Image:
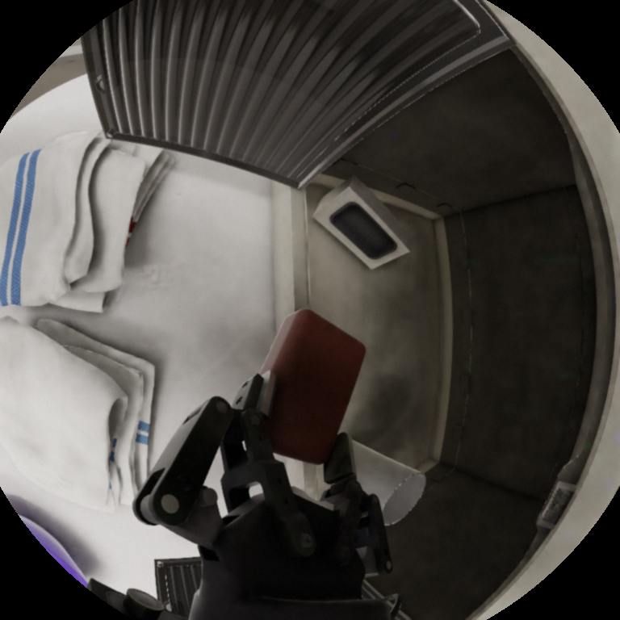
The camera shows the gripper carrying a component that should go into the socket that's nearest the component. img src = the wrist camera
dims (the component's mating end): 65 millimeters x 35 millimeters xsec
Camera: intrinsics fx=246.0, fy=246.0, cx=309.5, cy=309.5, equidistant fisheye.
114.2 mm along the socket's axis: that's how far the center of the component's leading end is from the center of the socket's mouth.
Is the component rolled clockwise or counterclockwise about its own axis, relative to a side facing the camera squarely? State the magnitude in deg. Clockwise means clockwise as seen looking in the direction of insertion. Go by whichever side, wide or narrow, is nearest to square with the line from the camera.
Clockwise, 28 degrees
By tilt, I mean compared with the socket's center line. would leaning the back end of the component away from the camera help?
no
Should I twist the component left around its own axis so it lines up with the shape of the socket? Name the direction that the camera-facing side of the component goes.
No
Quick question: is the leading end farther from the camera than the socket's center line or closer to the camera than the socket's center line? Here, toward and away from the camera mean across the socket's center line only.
Farther
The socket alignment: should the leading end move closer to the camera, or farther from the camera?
Closer
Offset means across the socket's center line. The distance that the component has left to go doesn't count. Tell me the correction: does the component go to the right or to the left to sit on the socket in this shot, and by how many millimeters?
To the right, 4.6 millimeters
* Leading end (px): [328, 328]
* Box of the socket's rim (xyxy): [329, 201, 397, 259]
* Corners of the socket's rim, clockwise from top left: [329, 220], [354, 201], [397, 246], [371, 259]
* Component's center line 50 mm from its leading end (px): [304, 388]
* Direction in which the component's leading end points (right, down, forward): [0.36, -0.84, 0.41]
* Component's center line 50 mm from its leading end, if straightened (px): [307, 388]
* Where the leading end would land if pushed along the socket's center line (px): [358, 235]
